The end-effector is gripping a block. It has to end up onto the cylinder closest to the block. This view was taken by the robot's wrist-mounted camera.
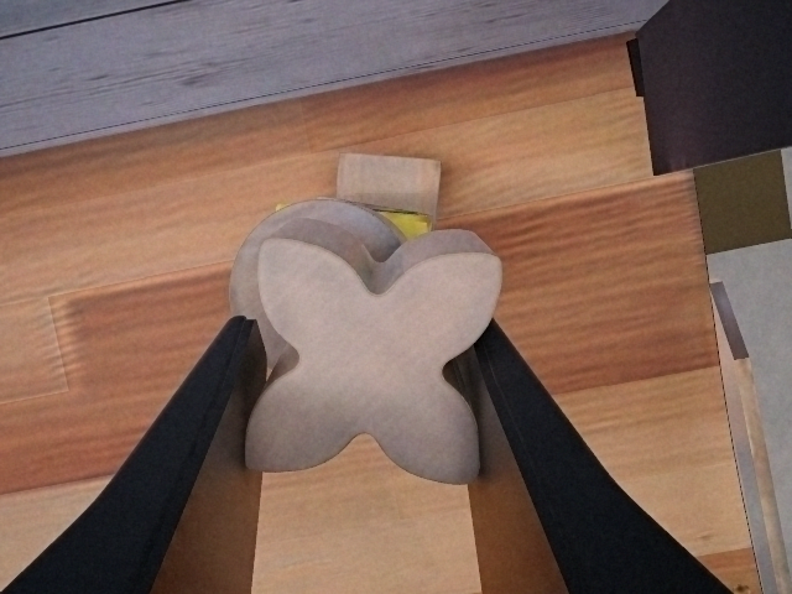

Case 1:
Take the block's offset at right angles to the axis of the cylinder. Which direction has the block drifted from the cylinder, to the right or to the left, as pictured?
It has drifted to the right.
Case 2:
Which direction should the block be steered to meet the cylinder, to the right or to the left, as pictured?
It should be steered to the left.
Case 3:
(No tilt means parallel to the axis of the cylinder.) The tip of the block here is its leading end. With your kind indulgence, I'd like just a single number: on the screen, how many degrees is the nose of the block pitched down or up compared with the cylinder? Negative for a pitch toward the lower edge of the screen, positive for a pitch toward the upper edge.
+5.1°
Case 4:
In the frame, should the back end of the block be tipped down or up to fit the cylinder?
up
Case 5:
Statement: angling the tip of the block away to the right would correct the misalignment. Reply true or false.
true
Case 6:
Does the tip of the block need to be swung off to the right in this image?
Yes.
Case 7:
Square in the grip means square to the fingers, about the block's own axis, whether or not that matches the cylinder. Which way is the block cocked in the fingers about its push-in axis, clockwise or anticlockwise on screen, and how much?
clockwise, 5.4°
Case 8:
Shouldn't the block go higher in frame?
Yes
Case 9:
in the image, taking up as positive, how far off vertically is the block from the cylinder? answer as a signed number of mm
-1.5 mm
